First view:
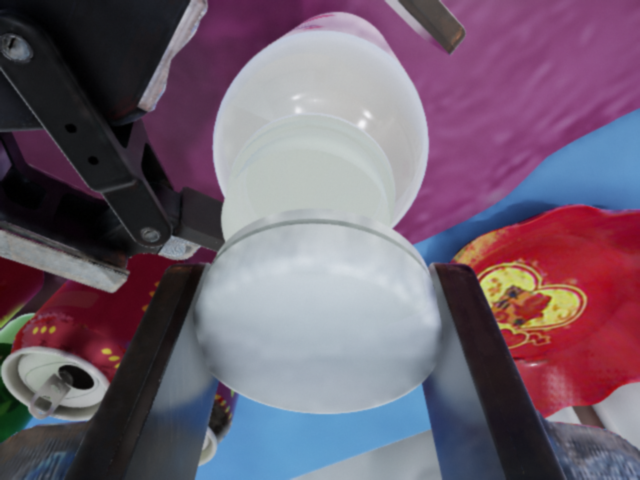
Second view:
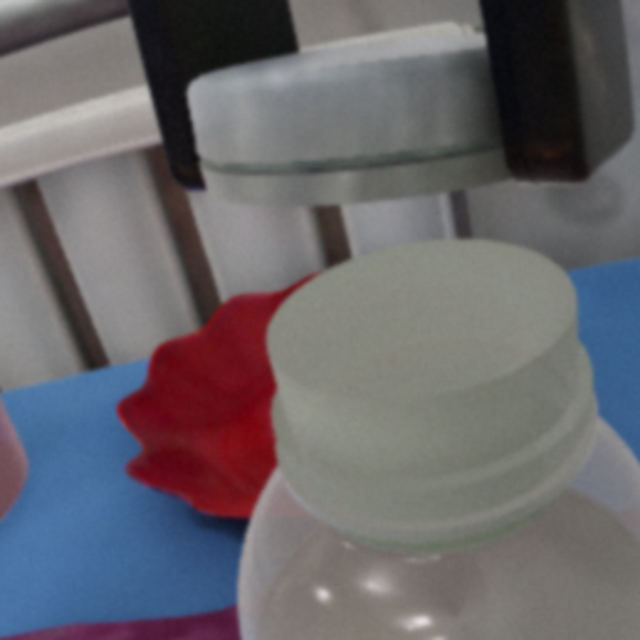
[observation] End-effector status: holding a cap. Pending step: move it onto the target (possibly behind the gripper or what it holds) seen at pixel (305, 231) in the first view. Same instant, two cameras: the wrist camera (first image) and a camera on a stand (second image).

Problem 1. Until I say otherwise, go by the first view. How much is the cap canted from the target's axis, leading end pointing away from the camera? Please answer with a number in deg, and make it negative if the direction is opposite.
-7
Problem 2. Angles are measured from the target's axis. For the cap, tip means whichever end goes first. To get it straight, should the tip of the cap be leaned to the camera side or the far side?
Lean it 7° to the far side.
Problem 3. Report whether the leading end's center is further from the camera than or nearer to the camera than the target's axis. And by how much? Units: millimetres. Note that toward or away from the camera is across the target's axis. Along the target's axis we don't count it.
4.2 mm further
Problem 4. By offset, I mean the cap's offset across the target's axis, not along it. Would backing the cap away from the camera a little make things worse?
Yes
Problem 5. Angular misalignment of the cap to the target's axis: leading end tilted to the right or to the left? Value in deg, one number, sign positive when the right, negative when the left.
-1
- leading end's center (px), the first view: [319, 298]
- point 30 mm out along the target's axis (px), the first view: [288, 337]
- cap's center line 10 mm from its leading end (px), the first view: [316, 345]
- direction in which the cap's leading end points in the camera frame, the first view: [0.05, -0.63, 0.78]
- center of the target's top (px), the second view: [418, 306]
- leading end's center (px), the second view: [384, 157]
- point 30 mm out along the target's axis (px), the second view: [364, 39]
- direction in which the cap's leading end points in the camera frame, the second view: [0.16, 0.87, 0.47]
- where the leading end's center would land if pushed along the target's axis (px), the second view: [409, 283]
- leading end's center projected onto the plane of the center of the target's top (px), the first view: [323, 250]
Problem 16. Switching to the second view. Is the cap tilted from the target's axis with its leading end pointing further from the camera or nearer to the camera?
nearer
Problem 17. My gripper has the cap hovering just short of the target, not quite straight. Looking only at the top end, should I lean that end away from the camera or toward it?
Toward the camera.
